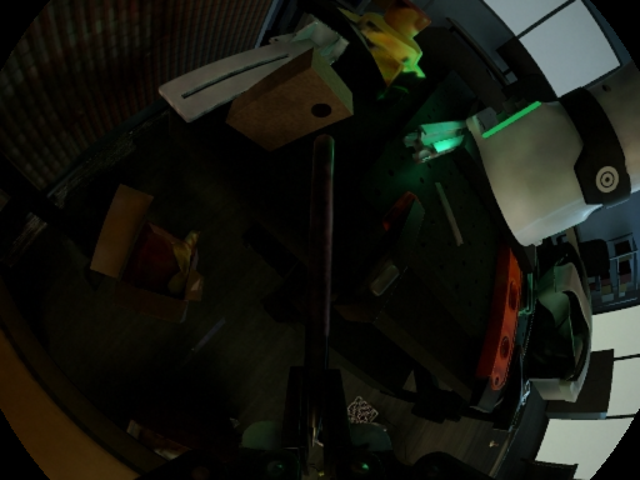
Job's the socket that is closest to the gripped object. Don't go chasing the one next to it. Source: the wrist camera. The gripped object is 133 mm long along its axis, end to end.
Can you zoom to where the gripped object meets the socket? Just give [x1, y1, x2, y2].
[230, 40, 380, 190]
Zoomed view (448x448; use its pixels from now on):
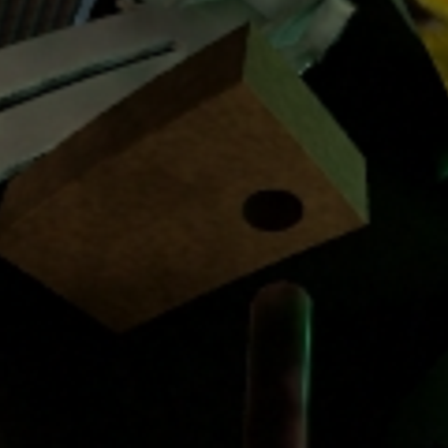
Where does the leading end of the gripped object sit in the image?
(282, 294)
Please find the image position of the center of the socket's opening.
(272, 210)
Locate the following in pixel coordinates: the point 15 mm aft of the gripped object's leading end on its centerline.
(279, 381)
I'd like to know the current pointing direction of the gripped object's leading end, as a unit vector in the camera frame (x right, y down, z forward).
[0.04, -0.98, 0.19]
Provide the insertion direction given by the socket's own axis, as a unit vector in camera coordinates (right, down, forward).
[0.04, -0.95, 0.30]
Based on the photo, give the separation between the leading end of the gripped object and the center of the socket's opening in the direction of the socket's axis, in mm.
22.0
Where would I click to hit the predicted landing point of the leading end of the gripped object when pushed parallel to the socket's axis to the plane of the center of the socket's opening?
(286, 197)
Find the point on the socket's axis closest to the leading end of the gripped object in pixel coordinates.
(266, 307)
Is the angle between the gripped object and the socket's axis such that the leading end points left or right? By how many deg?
0.5 degrees left
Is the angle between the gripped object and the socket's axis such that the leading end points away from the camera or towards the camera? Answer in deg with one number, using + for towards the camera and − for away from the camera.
6.0
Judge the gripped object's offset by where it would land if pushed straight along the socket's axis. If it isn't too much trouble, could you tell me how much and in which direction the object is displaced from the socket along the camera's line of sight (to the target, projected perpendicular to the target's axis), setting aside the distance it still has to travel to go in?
3.2 mm toward the camera
